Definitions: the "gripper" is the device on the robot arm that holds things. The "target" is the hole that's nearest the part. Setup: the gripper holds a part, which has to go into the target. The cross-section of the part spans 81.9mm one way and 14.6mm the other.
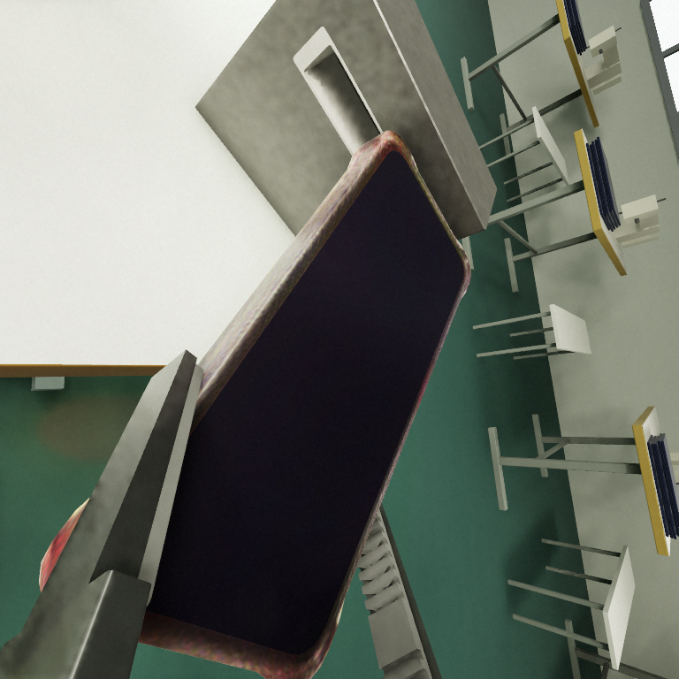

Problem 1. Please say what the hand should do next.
Swing the part's back end 3.5° right and 7.9° up in the image, pivoting on its leading end. Shift the part 30.8 mm left and 18.7 mm up in the image. Then push it straight in.
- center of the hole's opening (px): [371, 151]
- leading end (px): [426, 208]
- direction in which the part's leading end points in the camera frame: [0.43, -0.77, 0.47]
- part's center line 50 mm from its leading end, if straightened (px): [395, 271]
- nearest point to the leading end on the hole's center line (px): [367, 156]
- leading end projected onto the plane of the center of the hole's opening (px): [429, 202]
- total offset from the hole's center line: 36.0 mm
